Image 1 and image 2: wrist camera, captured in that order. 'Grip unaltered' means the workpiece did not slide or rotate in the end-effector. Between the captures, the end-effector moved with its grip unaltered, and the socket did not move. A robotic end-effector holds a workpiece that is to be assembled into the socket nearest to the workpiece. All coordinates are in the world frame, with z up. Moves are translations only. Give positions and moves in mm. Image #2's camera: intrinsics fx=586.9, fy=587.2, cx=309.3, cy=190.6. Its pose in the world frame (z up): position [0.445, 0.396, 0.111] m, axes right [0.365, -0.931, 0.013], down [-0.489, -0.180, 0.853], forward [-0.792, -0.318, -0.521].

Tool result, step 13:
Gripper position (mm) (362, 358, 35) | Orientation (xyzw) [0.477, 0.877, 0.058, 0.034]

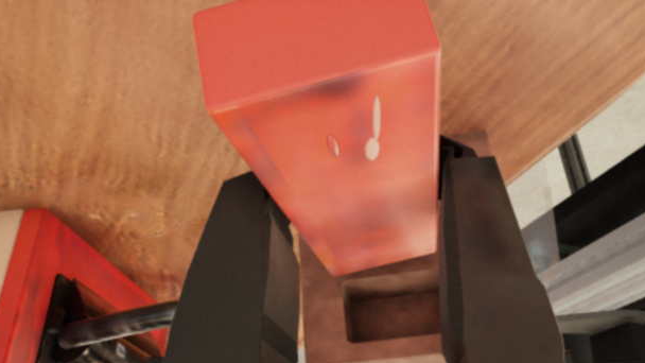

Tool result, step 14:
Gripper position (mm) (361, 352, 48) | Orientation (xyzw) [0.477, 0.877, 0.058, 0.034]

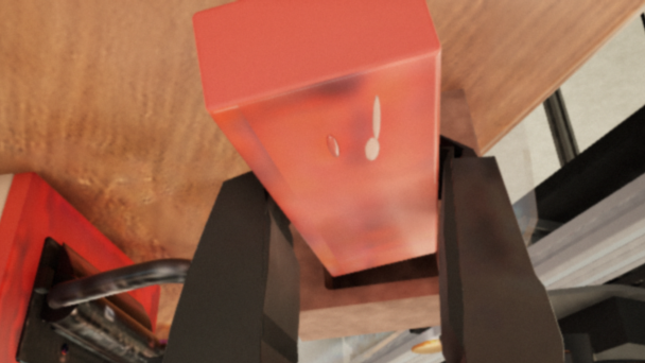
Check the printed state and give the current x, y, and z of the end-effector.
(361, 352, 48)
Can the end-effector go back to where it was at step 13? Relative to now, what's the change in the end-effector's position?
(1, 6, -13)
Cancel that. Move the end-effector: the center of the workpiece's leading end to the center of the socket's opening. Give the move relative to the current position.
(-4, -2, 2)
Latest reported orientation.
[0.477, 0.877, 0.058, 0.034]
